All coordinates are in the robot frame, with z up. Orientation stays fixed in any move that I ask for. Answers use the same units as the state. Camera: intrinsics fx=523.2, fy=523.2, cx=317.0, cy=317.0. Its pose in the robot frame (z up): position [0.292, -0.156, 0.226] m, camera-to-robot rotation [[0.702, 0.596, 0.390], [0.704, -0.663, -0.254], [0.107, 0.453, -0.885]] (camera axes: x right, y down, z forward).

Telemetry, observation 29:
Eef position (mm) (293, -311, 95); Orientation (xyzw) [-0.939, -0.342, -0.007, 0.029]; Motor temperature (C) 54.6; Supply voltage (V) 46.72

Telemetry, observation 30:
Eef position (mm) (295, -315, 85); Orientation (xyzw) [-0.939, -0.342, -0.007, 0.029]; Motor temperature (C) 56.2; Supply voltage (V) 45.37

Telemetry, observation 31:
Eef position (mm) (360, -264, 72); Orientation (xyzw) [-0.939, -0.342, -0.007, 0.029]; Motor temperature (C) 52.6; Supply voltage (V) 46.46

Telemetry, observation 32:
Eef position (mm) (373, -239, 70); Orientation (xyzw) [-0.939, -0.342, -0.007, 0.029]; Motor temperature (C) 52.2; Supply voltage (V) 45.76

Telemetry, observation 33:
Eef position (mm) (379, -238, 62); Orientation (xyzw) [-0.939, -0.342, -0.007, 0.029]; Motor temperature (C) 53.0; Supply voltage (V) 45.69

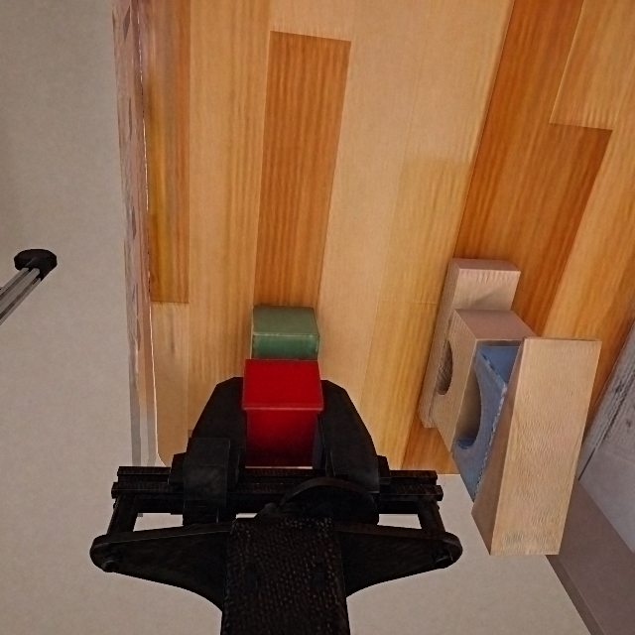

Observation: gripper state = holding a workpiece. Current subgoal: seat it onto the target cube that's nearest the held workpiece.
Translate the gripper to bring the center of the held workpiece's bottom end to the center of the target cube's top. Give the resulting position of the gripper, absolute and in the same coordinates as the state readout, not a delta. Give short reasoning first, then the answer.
Now at (379, -238, 62)
Move by (4, 0, -22)
x: 379 + 4 = 383
y: -238 + 0 = -238
z: 62 - 22 = 40
Answer: (383, -238, 40)

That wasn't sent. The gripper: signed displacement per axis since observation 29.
(86, 73, -33)

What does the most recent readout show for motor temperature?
53.0 C
